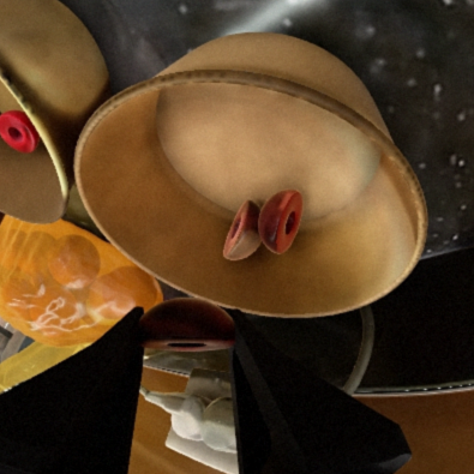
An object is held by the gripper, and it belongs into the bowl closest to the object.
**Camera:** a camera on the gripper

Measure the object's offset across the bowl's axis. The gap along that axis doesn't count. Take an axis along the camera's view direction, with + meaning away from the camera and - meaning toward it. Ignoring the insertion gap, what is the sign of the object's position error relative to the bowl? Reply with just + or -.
+
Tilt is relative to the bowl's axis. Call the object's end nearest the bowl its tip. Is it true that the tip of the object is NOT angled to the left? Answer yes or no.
no
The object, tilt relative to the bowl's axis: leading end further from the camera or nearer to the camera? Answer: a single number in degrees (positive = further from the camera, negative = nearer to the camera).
-4
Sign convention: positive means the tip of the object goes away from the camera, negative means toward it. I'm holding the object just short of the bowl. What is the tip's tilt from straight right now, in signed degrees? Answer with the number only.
-4
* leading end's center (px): (186, 299)
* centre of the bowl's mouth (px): (235, 245)
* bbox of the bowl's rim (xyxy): [79, 84, 419, 316]
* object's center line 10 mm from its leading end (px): (186, 327)
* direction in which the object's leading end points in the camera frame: [-0.01, -0.84, 0.55]
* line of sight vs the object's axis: 74 deg
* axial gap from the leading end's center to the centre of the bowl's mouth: 26.7 mm
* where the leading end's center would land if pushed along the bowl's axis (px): (209, 239)
